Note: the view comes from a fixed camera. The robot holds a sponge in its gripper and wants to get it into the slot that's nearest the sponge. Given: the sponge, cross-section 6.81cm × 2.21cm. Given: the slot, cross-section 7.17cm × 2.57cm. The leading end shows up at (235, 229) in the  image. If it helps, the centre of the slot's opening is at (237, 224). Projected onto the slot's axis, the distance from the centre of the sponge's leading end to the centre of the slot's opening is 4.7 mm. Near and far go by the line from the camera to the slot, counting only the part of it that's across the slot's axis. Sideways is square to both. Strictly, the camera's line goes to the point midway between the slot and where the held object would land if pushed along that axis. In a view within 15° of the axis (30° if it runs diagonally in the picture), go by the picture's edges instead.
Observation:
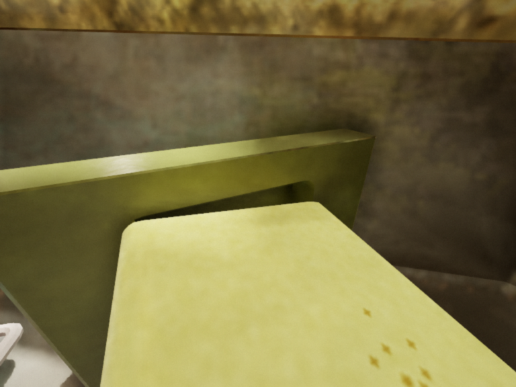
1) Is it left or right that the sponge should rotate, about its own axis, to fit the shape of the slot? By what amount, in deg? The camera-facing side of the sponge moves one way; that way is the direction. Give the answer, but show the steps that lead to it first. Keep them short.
Across its leading end, its midline runs from (131, 245) to (308, 218)
Matched to the slot, that would run from (134, 255) to (310, 209)
So it's rolled about 8° right
So: Left, 8 deg
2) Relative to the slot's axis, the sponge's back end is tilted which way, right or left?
Left
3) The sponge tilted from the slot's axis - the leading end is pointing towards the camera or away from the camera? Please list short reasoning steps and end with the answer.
If it were straight, the sponge would be seen about 41° from end-on
It's seen about 45° from end-on
Its back end leans 45 - 41 = 4° away from the camera, so its leading end points towards the camera
So: Towards
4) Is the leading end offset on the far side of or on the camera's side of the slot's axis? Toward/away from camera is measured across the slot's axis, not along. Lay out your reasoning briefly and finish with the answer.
Leading end at (235, 229), slot at (237, 224)
Gap along the axis ≈ 4.7 mm
Pushed straight in, it lands at (231, 222)
Its miss has a component of 5.5 px towards the camera
Scale that way ≈ 2.01 px/mm
Offset = 5.5 / 2.01 = 2.7 mm
So: Camera's side
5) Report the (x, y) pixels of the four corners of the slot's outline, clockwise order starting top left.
(122, 220), (315, 178), (309, 227), (144, 280)
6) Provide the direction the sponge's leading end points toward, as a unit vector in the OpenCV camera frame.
[-0.40, -0.50, 0.77]
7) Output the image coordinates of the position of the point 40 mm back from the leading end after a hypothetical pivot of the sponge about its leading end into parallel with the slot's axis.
(299, 334)
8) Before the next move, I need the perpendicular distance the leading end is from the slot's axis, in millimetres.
3.1 mm
